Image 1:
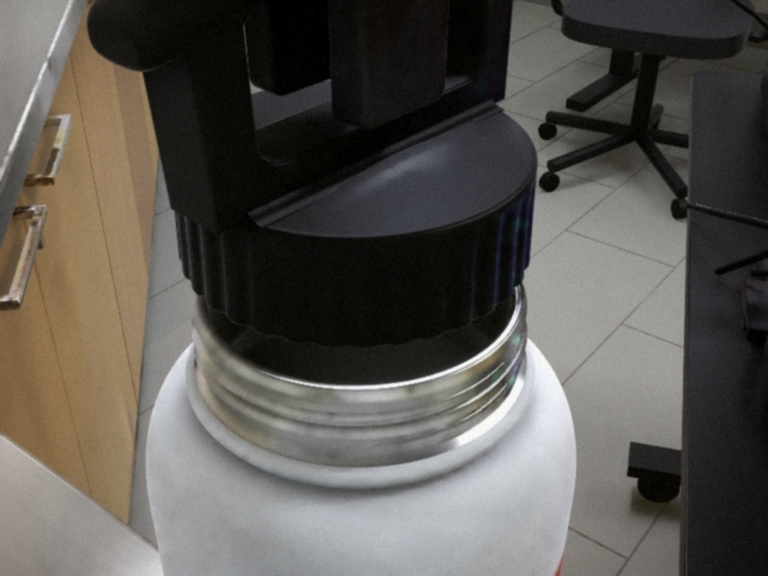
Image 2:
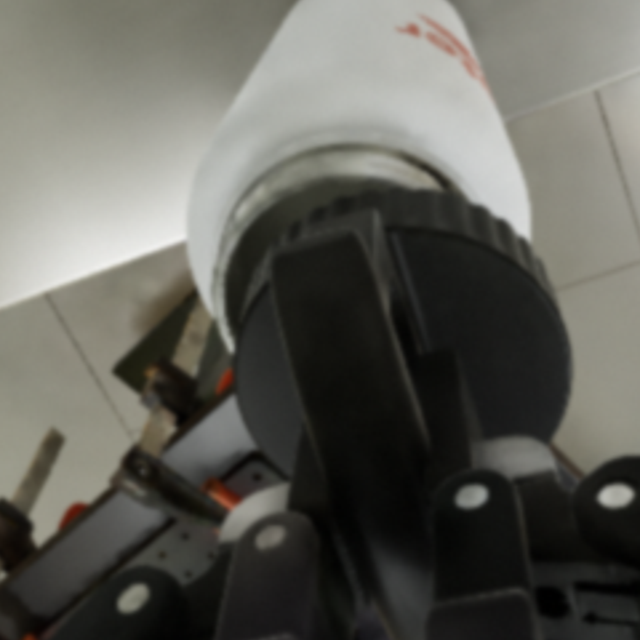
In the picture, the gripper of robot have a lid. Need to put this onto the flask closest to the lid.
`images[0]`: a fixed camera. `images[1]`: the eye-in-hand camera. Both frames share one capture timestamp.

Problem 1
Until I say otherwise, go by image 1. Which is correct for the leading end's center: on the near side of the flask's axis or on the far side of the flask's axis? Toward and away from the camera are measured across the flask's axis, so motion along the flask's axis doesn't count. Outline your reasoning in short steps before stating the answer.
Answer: Image 1: leading end at (355, 245), flask at (360, 286)
Image 2: leading end at (400, 328), flask at (352, 303)
Let g be the gap along the axis, d the offset away from image 1's camera, and s the offset to the right in image 1
s ≈ -0.8 mm
In image 1 it looks 8.2 mm out along the axis: 0.84 g + 0.55 d = 8.2
In image 2 it looks 11.3 mm across the axis (right is positive): 0.92 d - 0.4 s = 11.3
Solving: g = 1.9 mm, d = 11.9 mm
Answer: far side
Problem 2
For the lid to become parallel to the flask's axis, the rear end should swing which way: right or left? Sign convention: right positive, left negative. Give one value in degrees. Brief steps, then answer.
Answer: Leading end at (355, 245)
20 mm back along its center line: (355, 154)
If it were straight, that would be at (353, 153)
The difference has a component of 1.4 px right
At about 5.35 px/mm, that's 1.4 / 5.35 = 0.3 mm
Its rear end leans asin(0.3 / 20) = 1° that way, so its leading end points left
Answer: -1
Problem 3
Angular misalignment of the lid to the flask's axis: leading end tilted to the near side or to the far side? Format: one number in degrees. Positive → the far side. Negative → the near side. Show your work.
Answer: If it were straight, the lid would be seen about 59° from end-on
It's seen about 58° from end-on
Its rear end leans 59 - 58 = 1° to the near side, so its leading end points to the far side
Answer: 1
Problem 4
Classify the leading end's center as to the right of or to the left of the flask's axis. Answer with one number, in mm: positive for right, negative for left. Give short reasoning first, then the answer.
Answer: Leading end at (355, 245), flask at (360, 286)
Gap along the axis ≈ 2.0 mm
Pushed straight on, it lands at (355, 253)
Its miss has a component of 4.2 px left
Scale that way ≈ 5.13 px/mm
Offset = 4.2 / 5.13 = 0.8 mm
Answer: -0.8
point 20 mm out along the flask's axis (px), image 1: (358, 192)
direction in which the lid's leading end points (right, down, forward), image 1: [-0.02, 0.82, 0.57]
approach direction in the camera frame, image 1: [0.00, 0.84, 0.55]
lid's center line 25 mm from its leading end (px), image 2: (398, 392)
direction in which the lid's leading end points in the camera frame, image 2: [0.05, -0.38, 0.92]
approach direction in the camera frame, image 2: [0.02, -0.38, 0.92]
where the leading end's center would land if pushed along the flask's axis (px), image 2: (400, 324)
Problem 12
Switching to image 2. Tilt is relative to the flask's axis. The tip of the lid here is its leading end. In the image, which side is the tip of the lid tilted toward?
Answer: Right
